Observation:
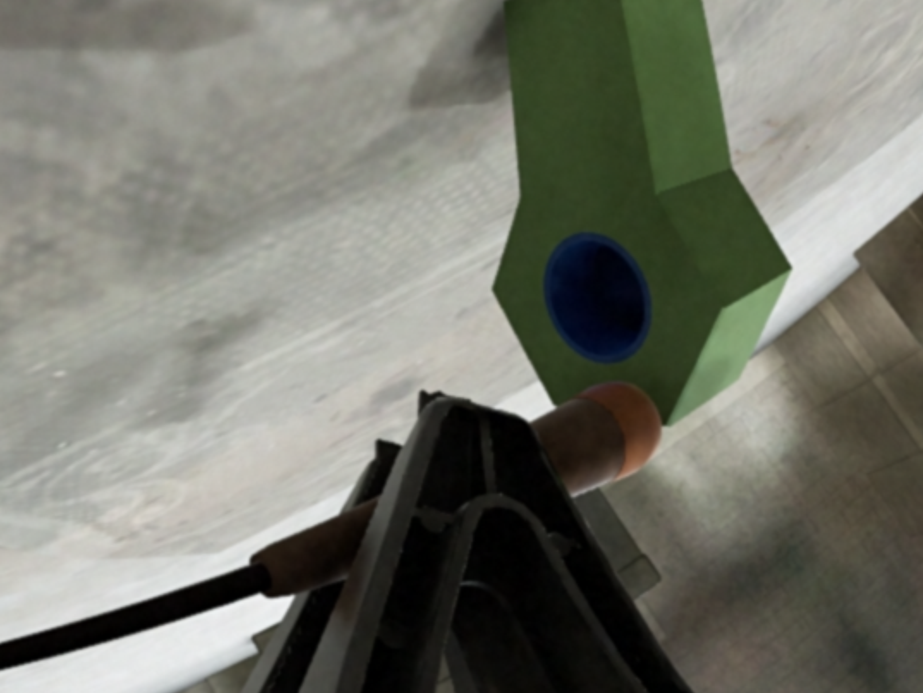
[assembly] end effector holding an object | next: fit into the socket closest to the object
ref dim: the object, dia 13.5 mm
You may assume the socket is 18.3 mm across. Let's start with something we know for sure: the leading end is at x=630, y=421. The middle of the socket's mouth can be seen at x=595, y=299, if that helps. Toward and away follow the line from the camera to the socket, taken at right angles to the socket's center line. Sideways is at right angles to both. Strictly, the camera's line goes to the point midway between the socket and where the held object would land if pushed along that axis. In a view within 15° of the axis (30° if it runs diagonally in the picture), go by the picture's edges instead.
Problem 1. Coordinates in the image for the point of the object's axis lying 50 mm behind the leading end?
x=358, y=540
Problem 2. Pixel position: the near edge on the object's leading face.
x=661, y=407
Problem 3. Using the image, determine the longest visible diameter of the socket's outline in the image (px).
119 px
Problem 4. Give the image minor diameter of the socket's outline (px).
90 px
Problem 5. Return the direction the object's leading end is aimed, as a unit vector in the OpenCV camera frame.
[0.71, -0.01, 0.70]
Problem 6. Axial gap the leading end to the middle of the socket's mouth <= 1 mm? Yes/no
no
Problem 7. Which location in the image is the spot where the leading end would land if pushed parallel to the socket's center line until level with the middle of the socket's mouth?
x=661, y=401
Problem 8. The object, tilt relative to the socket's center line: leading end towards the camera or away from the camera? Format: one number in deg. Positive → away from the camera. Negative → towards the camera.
5
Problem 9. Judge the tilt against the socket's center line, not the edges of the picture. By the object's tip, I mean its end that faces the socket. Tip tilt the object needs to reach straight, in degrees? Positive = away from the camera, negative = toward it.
-5°
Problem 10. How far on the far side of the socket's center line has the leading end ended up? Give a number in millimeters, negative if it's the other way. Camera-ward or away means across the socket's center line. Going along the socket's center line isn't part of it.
-2.4
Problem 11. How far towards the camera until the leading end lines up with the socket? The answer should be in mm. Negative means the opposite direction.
-2.4
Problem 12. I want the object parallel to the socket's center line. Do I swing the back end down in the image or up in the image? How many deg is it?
down, 4°
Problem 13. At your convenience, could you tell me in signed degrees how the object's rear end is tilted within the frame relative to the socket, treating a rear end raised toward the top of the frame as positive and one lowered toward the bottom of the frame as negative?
+4°
